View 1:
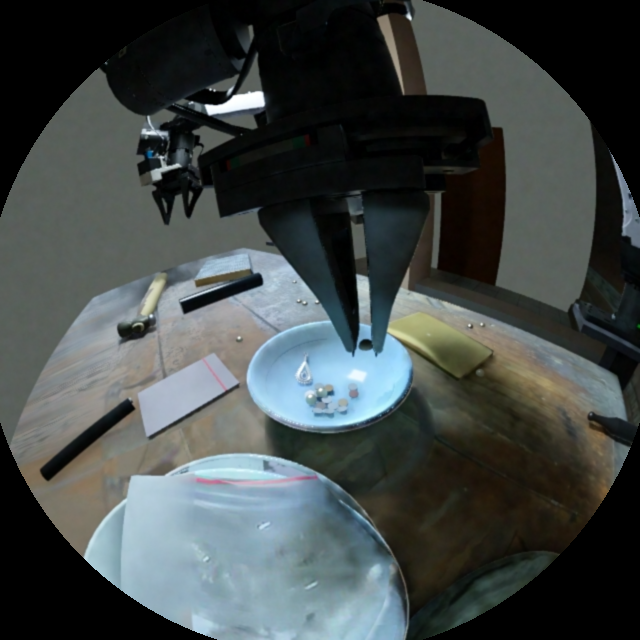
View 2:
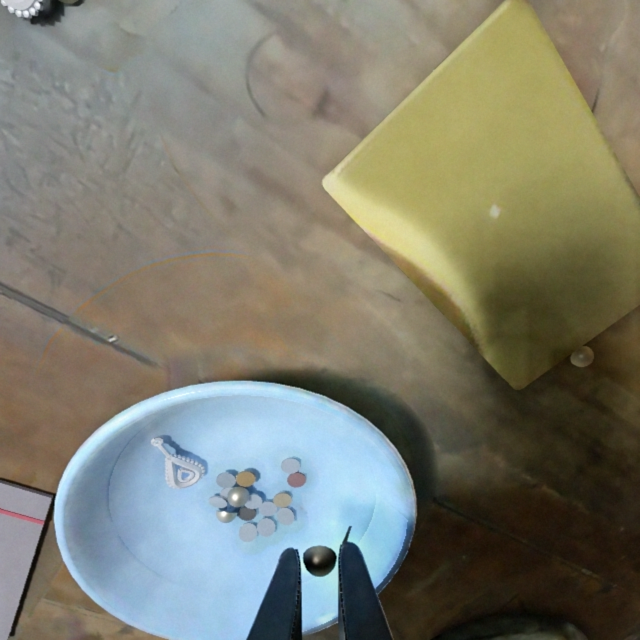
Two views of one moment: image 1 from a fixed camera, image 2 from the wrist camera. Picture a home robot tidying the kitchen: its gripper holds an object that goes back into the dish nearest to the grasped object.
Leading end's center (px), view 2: x=319, y=557
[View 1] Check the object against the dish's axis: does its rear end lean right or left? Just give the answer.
Left
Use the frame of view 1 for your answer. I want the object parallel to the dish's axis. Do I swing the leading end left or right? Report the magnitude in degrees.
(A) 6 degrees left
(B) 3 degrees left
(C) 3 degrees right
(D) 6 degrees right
A
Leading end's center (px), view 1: x=366, y=346
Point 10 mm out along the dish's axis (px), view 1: x=329, y=345
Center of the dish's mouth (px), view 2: x=243, y=538
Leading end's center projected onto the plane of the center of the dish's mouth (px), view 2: x=316, y=522
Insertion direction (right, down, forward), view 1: [0.06, 0.88, 0.47]
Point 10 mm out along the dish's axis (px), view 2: x=239, y=577
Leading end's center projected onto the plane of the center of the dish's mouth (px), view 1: x=365, y=360
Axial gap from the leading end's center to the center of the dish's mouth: 9.4 mm
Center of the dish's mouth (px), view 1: x=329, y=360
